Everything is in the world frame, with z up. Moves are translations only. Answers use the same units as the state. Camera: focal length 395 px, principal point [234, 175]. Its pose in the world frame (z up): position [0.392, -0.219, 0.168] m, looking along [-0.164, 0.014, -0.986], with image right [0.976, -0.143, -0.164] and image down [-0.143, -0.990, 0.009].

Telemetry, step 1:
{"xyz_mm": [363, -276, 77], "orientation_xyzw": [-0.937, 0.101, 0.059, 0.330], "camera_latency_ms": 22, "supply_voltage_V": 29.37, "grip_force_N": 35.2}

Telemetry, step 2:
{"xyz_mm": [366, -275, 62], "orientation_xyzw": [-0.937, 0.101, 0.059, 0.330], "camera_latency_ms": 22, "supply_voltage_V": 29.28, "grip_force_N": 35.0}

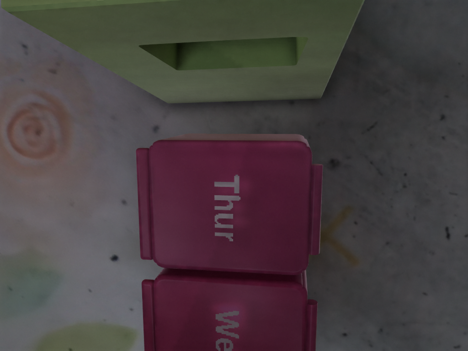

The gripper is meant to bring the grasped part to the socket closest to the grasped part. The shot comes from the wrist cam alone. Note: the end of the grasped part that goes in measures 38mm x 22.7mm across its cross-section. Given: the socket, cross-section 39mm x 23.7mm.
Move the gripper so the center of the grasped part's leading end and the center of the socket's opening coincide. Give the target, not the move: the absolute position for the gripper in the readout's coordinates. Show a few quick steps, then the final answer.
Now at [366, -275, 62]
Move by [-1, 22, -11]
x: 366 - 1 = 365
y: -275 + 22 = -253
z: 62 - 11 = 51
=> [365, -253, 51]
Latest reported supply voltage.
29.28 V
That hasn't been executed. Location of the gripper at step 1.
[363, -276, 77]
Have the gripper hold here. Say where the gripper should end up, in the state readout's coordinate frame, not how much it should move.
[366, -275, 62]
